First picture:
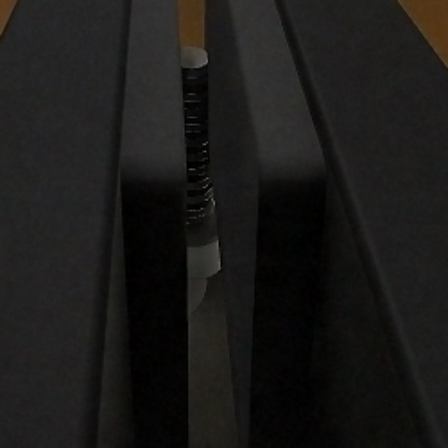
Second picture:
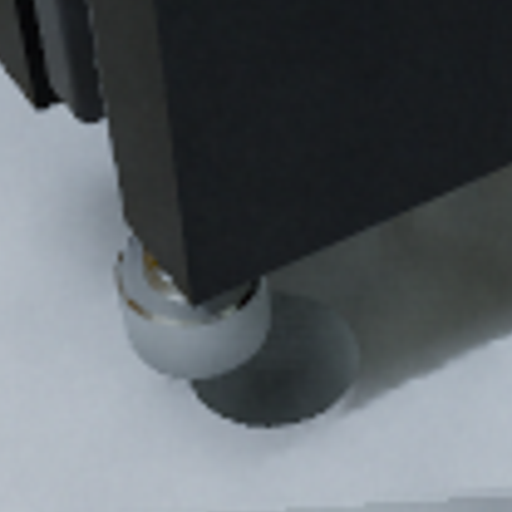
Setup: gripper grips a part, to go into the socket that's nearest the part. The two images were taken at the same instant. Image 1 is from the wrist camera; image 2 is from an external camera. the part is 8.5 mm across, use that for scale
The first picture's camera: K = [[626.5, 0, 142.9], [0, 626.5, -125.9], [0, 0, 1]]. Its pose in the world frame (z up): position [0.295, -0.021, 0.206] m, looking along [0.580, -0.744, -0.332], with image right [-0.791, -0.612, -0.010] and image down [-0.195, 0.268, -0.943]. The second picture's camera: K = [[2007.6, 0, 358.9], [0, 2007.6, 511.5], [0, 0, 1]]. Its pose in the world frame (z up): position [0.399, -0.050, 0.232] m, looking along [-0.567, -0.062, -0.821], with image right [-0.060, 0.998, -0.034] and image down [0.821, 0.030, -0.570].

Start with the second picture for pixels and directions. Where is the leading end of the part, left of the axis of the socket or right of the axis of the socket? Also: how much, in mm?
left, 4.0 mm
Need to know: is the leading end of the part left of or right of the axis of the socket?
left
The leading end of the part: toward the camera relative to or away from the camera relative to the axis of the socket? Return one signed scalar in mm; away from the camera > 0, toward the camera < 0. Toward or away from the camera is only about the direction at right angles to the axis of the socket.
2.1
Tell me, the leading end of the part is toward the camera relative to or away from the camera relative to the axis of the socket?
away
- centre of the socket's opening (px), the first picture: (161, 277)
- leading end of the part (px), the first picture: (192, 248)
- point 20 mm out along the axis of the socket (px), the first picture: (161, 134)
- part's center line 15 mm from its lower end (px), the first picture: (191, 144)
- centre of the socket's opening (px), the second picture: (272, 358)
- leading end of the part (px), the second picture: (198, 326)
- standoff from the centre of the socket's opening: 1.2 mm
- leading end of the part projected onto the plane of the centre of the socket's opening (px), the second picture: (200, 339)
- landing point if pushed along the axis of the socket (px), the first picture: (192, 255)
